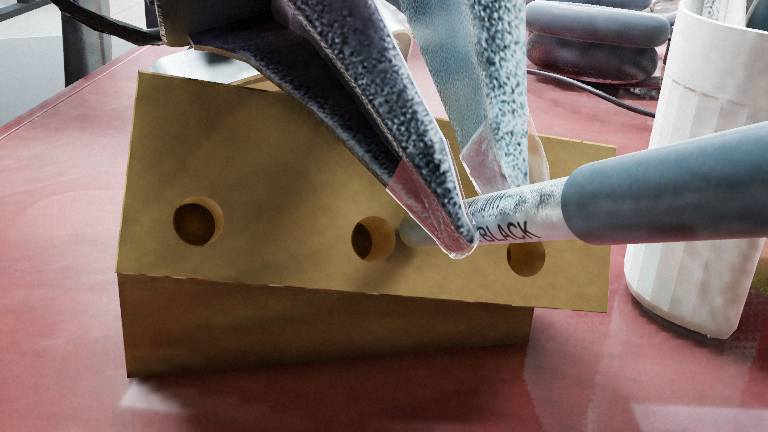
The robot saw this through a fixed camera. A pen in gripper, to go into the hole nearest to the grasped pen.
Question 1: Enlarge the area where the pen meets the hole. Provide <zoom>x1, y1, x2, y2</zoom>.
<zoom>300, 140, 520, 360</zoom>
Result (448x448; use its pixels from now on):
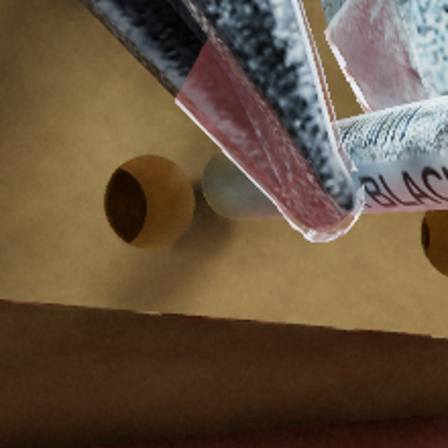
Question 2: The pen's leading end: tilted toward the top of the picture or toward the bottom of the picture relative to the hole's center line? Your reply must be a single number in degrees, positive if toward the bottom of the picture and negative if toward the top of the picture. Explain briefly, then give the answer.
Leading end at (234, 182)
50 mm back along its center line: (425, 156)
If it were straight, that would be at (436, 153)
The difference has a component of 1.2 px toward the bottom of the picture
At about 11.51 px/mm, that's 1.2 / 11.51 = 0.1 mm
Its back end leans asin(0.1 / 50) = 0° that way
Answer: 0
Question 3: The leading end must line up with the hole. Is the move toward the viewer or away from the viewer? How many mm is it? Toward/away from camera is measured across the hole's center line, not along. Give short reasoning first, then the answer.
Leading end at (234, 182), hole at (149, 202)
Gap along the axis ≈ 2.2 mm
Pushed straight in, it lands at (228, 183)
Its miss has a component of 80.2 px away from the viewer
Scale that way ≈ 8.05 px/mm
Offset = 80.2 / 8.05 = 10.0 mm
Answer: 10.0 mm toward
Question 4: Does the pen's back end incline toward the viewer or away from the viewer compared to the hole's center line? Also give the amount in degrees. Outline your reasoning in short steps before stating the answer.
If it were straight, the pen would be seen about 21° from end-on
It's seen about 20° from end-on
Its back end leans 21 - 20 = 1° toward the viewer, so its leading end points away from the viewer
Answer: 1° toward
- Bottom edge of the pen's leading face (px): (239, 219)
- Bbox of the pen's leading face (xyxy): [199, 145, 269, 220]
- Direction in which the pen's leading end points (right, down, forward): [-0.29, 0.06, 0.95]
